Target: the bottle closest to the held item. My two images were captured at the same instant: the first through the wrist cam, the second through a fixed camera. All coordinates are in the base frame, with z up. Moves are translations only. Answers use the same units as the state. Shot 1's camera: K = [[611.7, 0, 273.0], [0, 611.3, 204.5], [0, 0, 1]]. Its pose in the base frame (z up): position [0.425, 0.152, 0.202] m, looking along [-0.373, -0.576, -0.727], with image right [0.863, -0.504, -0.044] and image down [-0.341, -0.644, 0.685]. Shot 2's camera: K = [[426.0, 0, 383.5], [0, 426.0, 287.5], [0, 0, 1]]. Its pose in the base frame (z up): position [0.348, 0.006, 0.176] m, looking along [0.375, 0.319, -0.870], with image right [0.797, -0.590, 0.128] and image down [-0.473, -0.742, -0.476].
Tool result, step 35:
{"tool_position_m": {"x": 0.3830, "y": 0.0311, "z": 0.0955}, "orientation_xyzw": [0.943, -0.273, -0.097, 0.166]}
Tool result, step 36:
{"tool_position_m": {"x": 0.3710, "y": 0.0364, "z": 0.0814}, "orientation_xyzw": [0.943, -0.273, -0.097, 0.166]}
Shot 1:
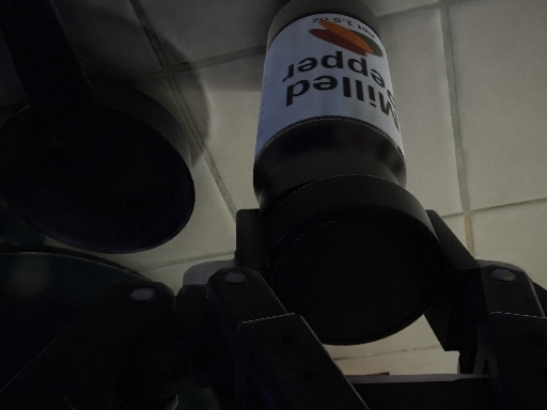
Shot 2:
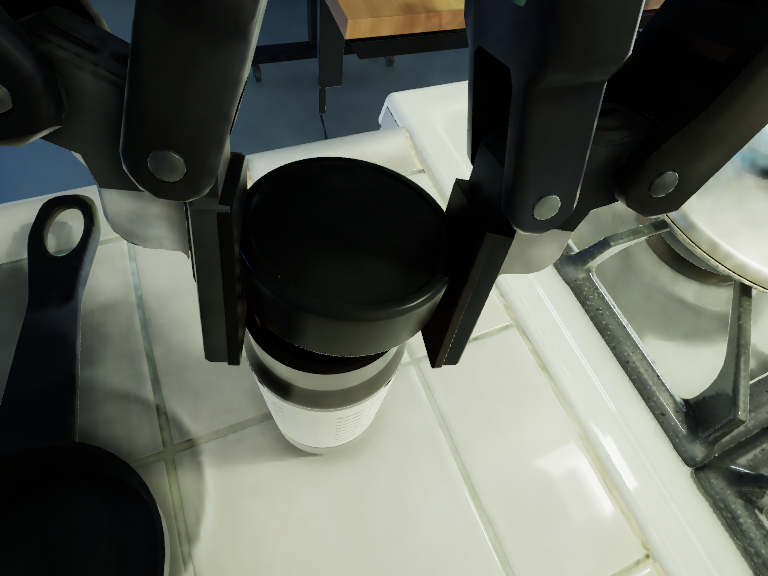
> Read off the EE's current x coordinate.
0.3710 m
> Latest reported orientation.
[0.943, -0.273, -0.097, 0.166]
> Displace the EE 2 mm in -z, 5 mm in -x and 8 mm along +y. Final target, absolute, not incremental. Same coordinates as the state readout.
{"x": 0.3660, "y": 0.0444, "z": 0.0794}
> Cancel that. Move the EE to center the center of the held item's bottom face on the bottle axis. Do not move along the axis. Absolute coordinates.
{"x": 0.3671, "y": 0.0360, "z": 0.0814}
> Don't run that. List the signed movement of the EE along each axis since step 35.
{"x": -0.0120, "y": 0.0053, "z": -0.0141}
